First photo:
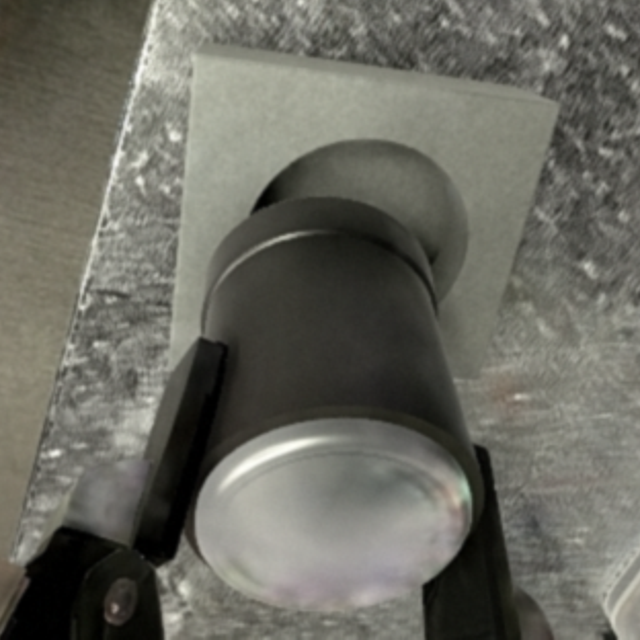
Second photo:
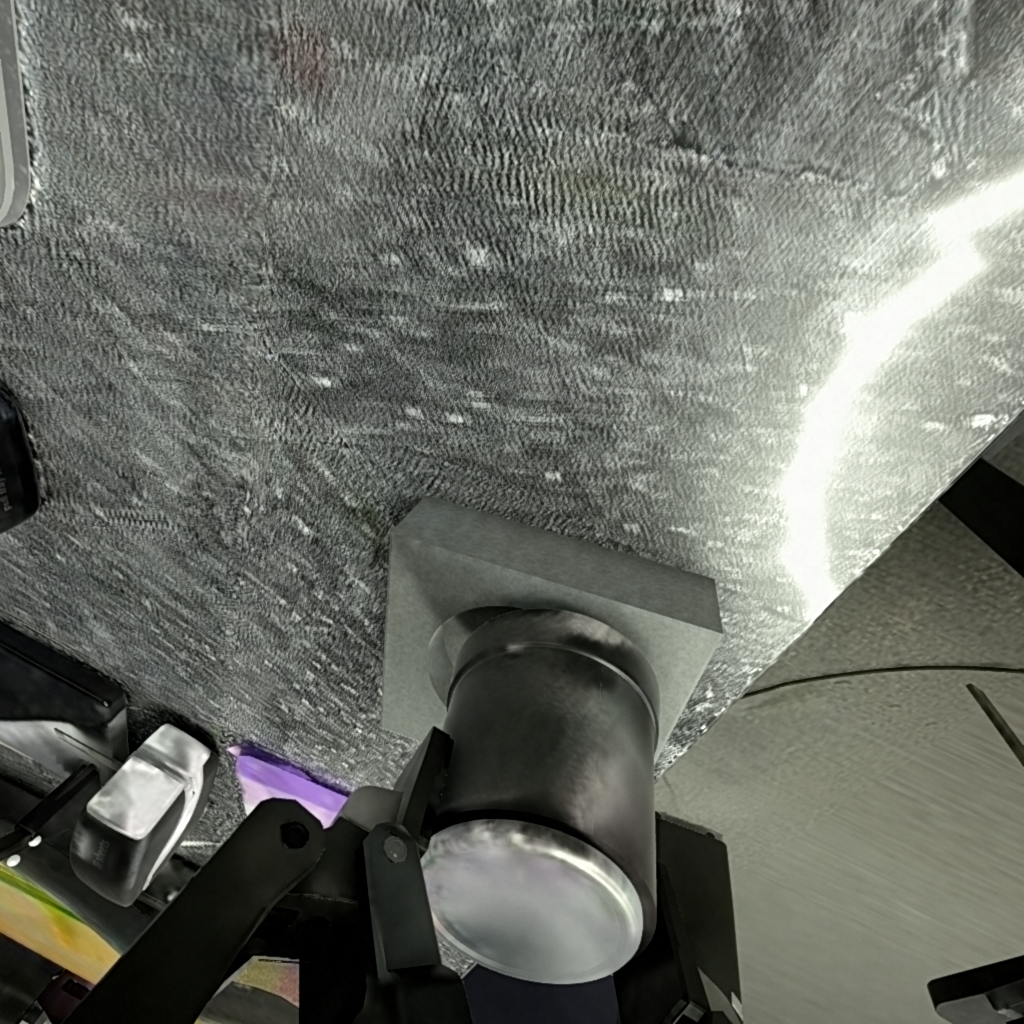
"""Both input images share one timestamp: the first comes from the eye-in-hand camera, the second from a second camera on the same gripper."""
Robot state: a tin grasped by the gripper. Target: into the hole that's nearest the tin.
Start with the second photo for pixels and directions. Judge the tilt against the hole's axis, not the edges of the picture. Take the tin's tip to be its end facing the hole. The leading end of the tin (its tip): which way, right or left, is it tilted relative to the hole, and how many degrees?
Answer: Left, 3.4°
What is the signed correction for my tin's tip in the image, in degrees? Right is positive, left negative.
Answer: 3.4°
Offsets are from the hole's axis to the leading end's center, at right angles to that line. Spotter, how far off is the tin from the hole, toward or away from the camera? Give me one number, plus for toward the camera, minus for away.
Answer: +13.2 mm
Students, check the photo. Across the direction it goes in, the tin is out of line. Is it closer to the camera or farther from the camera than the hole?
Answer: Closer
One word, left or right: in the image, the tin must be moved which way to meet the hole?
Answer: left
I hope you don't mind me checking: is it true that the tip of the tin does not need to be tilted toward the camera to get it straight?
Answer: No
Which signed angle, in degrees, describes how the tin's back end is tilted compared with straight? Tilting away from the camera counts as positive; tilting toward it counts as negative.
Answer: -5.6°
